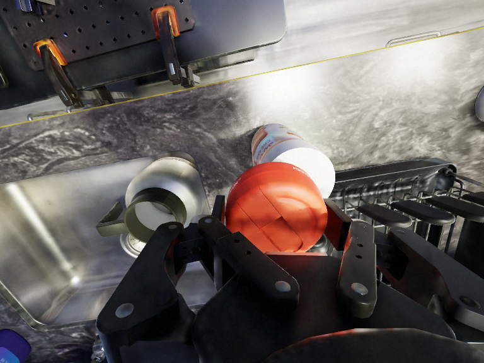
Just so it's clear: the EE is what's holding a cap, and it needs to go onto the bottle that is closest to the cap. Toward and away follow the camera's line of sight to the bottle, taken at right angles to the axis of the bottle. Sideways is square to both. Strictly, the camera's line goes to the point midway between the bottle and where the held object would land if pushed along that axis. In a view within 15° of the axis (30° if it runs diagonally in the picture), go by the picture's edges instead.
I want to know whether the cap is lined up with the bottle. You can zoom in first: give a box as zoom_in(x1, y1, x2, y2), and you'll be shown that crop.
zoom_in(170, 80, 380, 290)
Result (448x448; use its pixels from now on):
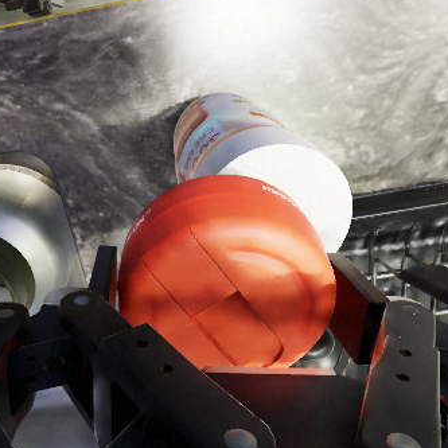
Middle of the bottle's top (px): [272, 222]
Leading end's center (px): [215, 262]
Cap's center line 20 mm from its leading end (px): [223, 295]
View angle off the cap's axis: 36°
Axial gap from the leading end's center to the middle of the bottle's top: 19.3 mm
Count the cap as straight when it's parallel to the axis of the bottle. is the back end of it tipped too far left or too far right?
left
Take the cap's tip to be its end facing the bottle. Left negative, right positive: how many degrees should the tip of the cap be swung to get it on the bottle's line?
-3°
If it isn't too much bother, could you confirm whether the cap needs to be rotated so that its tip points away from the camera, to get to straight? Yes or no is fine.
Yes
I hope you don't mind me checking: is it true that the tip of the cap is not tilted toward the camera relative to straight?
No
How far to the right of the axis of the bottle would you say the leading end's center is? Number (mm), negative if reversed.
-27.6
